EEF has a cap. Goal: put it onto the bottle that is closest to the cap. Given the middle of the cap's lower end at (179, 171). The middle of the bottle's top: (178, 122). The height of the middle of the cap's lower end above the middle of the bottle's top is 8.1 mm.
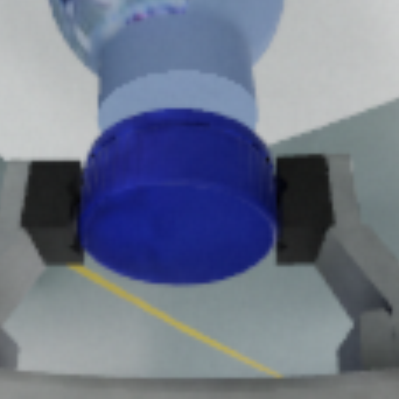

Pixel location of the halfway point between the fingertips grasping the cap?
(179, 167)
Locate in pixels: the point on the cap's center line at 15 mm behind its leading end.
(178, 230)
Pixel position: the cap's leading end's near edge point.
(175, 106)
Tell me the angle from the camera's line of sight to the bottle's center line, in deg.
54 degrees
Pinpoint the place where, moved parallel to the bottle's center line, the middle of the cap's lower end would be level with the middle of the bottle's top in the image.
(177, 140)
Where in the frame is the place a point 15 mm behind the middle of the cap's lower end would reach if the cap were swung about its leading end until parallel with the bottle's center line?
(183, 234)
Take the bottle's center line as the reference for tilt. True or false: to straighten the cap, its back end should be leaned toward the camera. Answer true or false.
false
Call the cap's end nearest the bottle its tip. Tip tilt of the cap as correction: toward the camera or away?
As correction, the tip should be tilted 7° toward the camera.
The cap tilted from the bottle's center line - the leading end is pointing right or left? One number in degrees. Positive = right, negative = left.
4
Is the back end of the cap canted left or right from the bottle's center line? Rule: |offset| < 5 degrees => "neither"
neither
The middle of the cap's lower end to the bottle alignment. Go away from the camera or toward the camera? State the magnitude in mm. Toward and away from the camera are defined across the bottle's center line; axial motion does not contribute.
toward, 7 mm
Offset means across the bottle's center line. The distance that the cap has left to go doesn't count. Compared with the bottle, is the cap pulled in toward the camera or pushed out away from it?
Pushed out
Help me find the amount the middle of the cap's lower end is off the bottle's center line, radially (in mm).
7 mm
